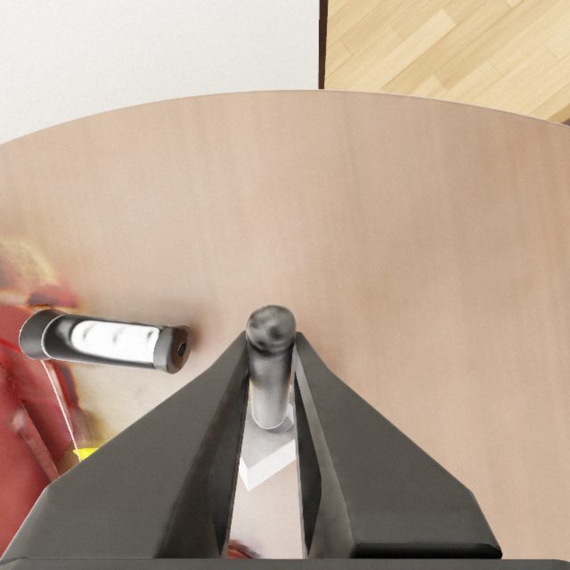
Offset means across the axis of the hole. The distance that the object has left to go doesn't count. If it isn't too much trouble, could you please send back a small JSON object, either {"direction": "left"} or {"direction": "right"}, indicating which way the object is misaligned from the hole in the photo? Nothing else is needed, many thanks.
{"direction": "left"}

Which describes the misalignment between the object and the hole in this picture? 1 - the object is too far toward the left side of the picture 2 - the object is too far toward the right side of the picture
1

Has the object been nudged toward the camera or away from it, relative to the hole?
Toward it

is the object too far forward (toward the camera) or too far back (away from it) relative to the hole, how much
too far forward, 1 mm

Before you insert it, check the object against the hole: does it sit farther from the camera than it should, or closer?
Closer
